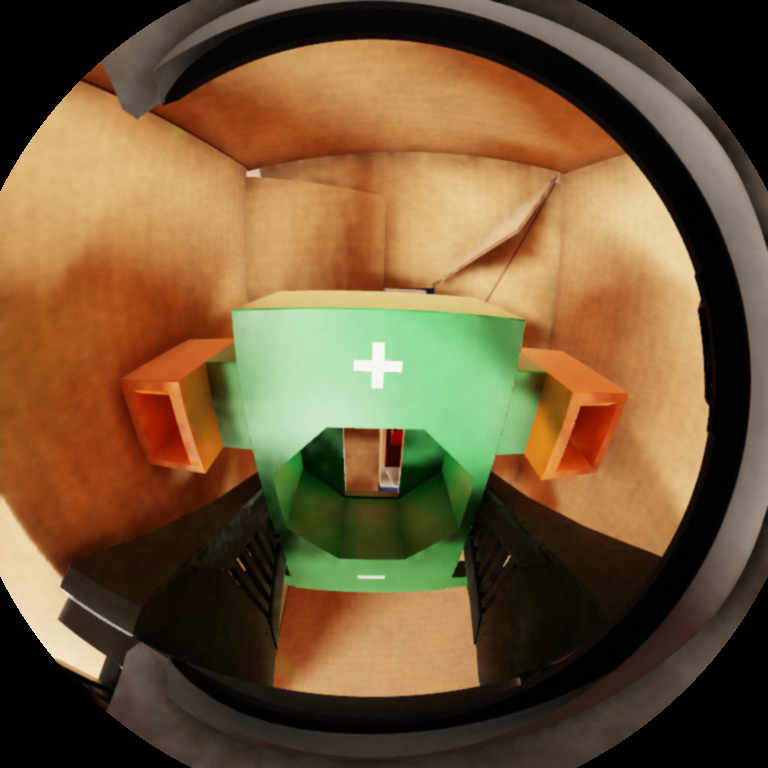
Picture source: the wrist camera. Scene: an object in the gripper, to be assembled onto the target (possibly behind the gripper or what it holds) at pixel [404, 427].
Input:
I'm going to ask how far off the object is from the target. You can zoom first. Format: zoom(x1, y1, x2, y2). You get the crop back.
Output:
zoom(180, 200, 580, 600)
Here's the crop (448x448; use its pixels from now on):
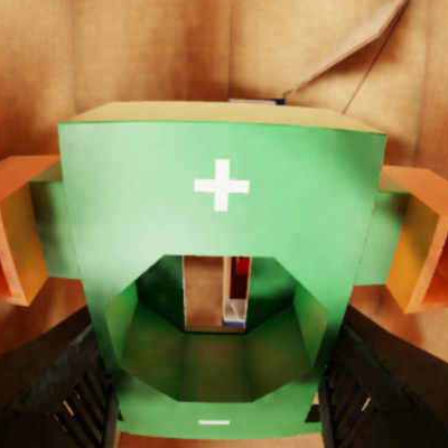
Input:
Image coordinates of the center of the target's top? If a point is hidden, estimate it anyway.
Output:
[251, 254]
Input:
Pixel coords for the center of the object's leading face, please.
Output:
[216, 269]
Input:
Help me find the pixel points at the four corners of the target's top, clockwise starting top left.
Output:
[231, 198], [277, 199], [267, 300], [227, 300]
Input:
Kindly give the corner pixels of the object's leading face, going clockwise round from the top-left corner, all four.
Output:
[111, 102], [331, 109], [285, 368], [142, 366]
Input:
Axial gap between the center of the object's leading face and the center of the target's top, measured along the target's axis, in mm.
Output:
14.8 mm
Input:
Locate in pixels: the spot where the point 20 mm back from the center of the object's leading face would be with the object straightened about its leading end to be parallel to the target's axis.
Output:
[215, 311]
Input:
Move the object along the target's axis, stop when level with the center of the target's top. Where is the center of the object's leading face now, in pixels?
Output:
[216, 245]
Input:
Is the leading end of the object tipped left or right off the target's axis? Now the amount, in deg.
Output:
0 degrees
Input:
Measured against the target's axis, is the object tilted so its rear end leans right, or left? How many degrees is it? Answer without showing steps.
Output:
0 degrees
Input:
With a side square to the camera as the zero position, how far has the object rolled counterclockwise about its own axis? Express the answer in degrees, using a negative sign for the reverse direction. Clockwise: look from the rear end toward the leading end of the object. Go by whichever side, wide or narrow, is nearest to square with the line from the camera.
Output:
-1
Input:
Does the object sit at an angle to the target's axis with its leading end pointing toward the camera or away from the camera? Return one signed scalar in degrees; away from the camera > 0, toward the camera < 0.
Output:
-1
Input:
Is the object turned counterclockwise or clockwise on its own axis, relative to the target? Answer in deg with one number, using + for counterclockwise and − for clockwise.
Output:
-1
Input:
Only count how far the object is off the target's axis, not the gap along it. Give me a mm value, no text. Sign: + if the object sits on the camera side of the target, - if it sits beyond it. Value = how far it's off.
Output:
4.5
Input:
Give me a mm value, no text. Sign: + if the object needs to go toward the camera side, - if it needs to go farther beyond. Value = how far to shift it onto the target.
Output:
-4.5
